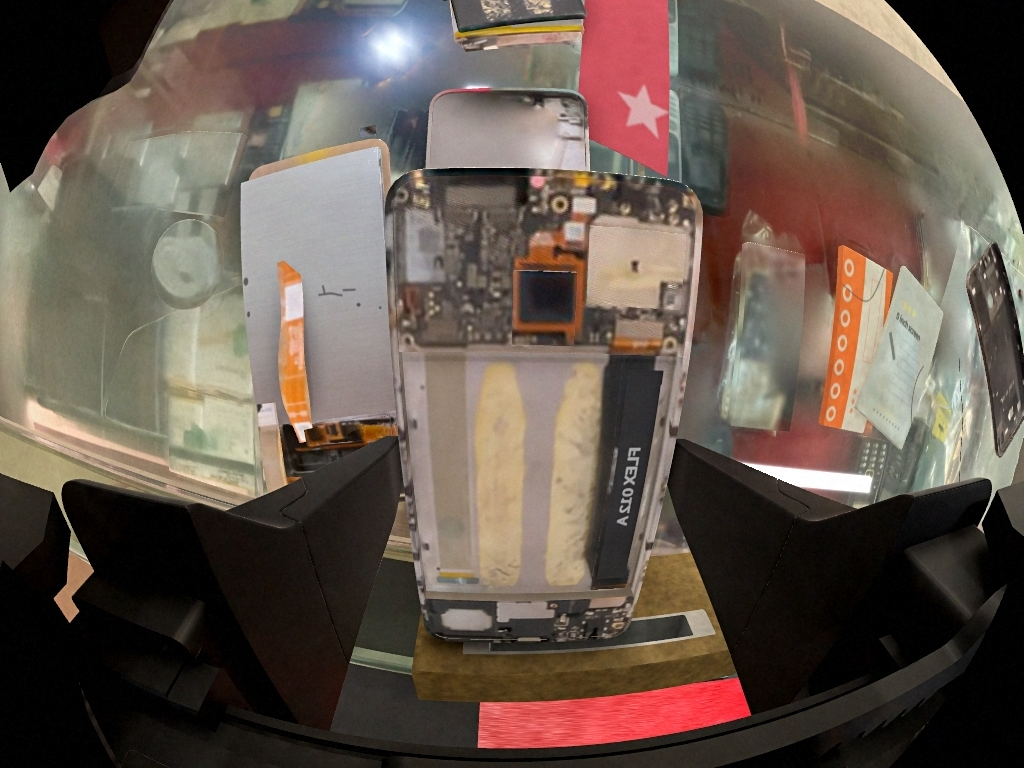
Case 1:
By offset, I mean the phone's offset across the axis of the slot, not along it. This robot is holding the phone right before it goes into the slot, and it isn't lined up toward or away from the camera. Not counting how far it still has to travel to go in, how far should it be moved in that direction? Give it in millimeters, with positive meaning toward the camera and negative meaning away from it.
-6 mm

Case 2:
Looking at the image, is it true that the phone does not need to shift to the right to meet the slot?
No

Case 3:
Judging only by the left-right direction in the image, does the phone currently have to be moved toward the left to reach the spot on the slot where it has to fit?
No

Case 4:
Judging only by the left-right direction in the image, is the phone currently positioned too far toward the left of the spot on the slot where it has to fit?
Yes
